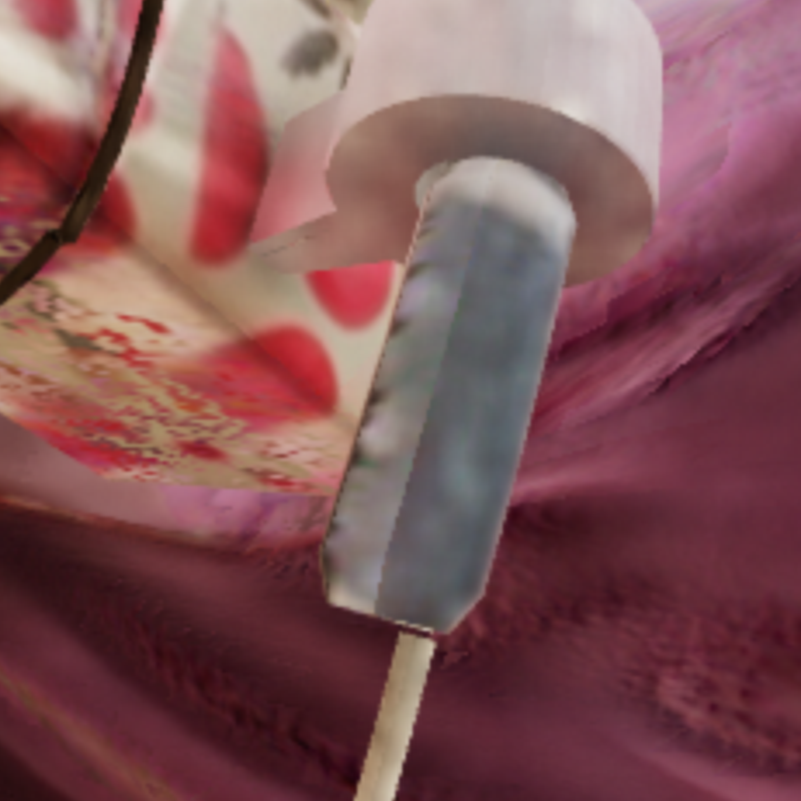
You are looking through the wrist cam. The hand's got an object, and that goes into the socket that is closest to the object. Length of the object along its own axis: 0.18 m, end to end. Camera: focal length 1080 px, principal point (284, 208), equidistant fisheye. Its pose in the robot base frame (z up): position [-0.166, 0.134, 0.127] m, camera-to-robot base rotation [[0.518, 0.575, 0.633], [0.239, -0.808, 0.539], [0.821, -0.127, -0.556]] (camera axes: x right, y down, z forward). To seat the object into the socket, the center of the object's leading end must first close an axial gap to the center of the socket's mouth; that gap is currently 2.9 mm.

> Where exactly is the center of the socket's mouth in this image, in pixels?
(488, 205)
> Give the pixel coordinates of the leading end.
(508, 182)
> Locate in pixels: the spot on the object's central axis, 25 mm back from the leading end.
(469, 345)
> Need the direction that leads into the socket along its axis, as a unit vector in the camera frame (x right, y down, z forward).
[0.24, -0.81, 0.54]
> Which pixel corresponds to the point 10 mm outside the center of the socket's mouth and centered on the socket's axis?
(479, 259)
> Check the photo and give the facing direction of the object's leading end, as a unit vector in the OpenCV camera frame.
[0.28, -0.89, 0.36]
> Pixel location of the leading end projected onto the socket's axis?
(485, 220)
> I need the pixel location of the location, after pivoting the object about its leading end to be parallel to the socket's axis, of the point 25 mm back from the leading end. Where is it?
(484, 333)
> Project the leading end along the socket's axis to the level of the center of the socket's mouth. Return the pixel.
(510, 166)
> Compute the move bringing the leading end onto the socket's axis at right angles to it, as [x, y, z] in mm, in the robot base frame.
[8.1, 0.0, -7.1]
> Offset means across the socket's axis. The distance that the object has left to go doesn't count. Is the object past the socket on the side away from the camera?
No
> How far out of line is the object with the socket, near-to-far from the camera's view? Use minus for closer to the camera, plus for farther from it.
-10.5 mm
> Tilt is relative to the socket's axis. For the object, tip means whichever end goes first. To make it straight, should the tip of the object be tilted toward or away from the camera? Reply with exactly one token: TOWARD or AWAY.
AWAY
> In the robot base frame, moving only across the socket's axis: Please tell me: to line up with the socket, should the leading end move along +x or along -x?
+x
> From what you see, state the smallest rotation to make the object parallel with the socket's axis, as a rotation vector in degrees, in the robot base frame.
[-9, 0, -8]
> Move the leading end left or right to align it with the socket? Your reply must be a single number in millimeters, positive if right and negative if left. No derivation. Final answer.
-2.5
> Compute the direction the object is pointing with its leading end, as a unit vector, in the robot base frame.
[-0.14, 0.98, 0.15]
